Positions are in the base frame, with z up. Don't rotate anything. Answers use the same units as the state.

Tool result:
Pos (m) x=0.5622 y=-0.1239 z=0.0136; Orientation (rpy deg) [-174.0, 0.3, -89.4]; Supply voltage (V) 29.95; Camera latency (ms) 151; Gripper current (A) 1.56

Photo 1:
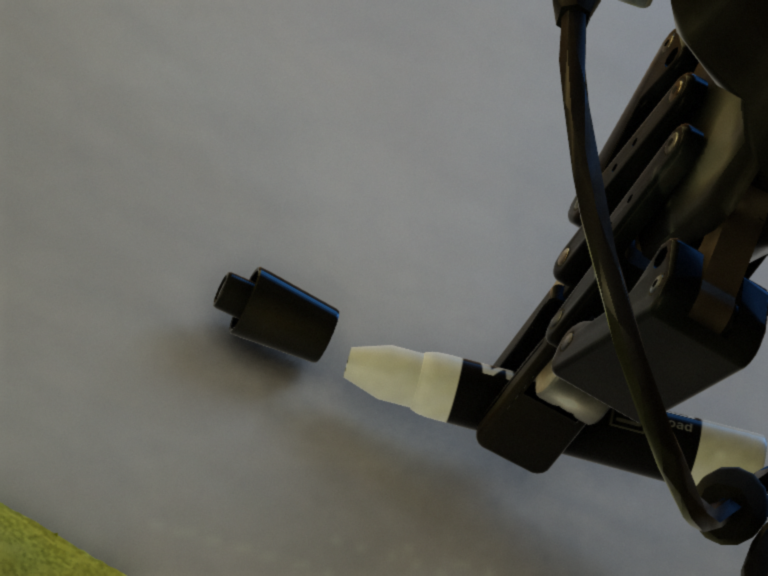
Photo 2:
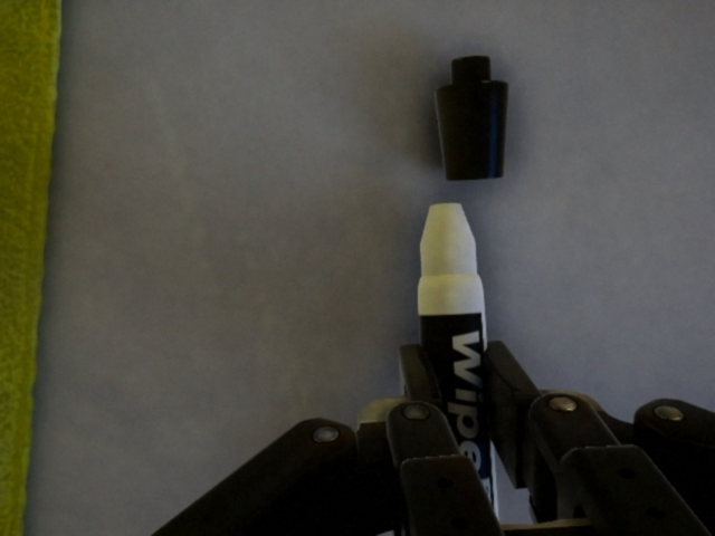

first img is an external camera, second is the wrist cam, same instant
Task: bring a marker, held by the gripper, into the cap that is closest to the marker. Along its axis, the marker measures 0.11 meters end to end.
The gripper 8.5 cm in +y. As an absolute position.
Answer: x=0.5622 y=-0.0389 z=0.0136
